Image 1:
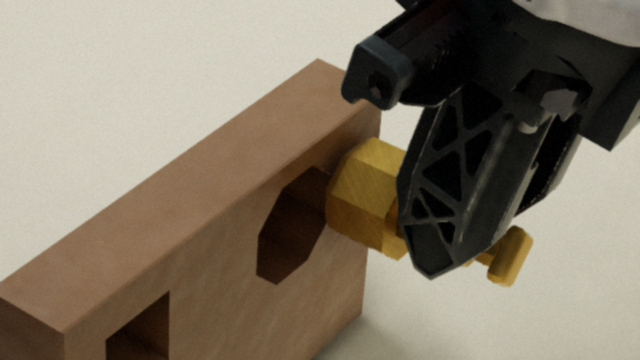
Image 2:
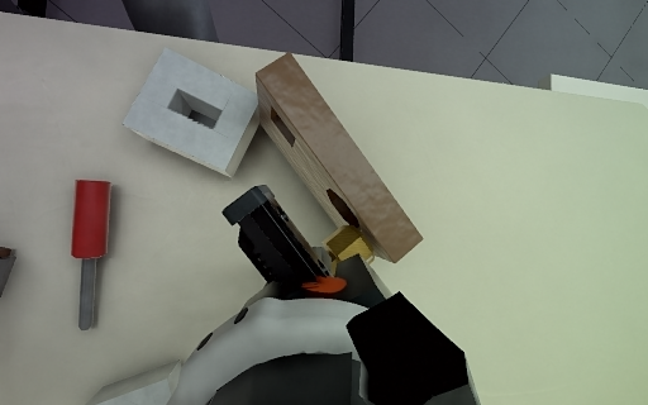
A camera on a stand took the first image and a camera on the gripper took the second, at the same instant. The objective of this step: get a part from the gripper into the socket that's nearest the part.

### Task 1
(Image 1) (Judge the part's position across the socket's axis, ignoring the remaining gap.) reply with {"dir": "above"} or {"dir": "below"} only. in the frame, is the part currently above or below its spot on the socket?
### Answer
{"dir": "above"}
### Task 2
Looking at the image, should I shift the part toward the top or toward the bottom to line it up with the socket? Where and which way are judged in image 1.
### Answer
Shift it toward the bottom of the image.
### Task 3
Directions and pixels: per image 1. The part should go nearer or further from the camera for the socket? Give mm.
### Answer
Nearer, 13.1 mm.
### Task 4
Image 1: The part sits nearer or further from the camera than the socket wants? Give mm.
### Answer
Further, 13.1 mm.
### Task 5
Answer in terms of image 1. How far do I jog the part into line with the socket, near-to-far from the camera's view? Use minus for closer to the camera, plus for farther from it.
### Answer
-13.1 mm
